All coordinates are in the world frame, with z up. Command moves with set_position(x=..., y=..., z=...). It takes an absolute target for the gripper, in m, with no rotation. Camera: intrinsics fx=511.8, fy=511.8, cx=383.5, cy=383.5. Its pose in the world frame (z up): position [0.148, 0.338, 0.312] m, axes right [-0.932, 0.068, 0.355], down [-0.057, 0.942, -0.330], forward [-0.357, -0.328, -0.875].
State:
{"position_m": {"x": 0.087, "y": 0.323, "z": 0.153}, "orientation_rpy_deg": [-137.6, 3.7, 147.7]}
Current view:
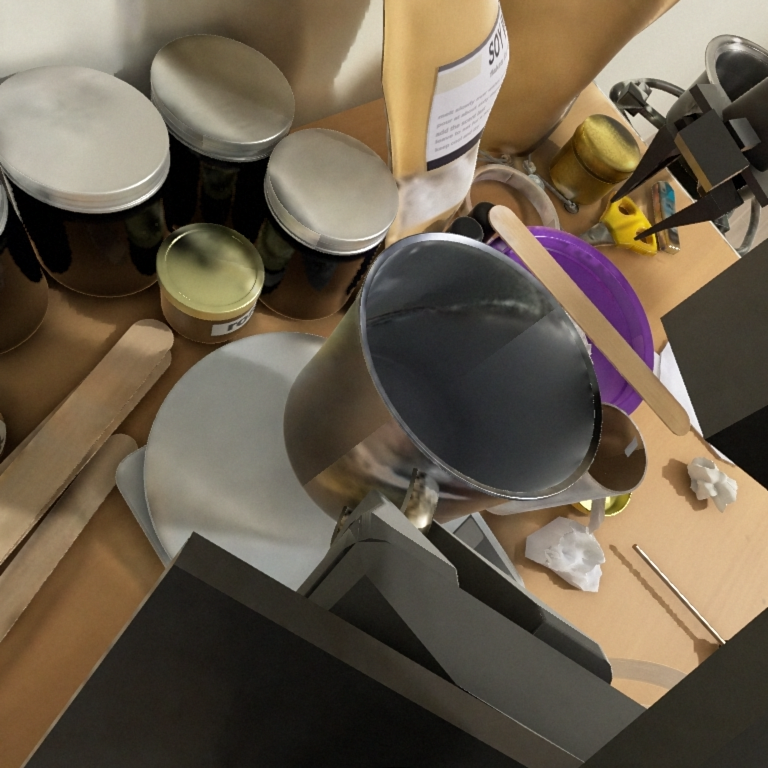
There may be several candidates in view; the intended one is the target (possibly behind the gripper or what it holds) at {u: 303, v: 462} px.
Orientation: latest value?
[-137.6, 3.7, 147.7]
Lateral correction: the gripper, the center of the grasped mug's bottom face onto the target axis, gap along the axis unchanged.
set_position(x=0.109, y=0.323, z=0.153)
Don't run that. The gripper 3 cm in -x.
set_position(x=0.057, y=0.323, z=0.153)
